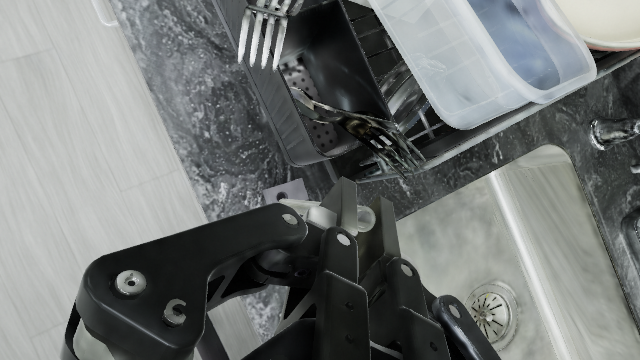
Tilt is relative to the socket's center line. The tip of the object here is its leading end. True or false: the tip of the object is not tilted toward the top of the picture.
False
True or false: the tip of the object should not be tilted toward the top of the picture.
True
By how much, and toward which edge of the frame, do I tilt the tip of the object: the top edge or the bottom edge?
2° toward the bottom edge
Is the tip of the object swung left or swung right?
It's swung right.
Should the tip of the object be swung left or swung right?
It should be swung left.
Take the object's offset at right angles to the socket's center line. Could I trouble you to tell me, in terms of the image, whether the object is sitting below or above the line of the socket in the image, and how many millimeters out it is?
Below, 6 mm
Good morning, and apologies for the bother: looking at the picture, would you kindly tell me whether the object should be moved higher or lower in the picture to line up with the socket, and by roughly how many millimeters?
Higher, by 6 mm
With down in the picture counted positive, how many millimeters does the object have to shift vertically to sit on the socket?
-6 mm
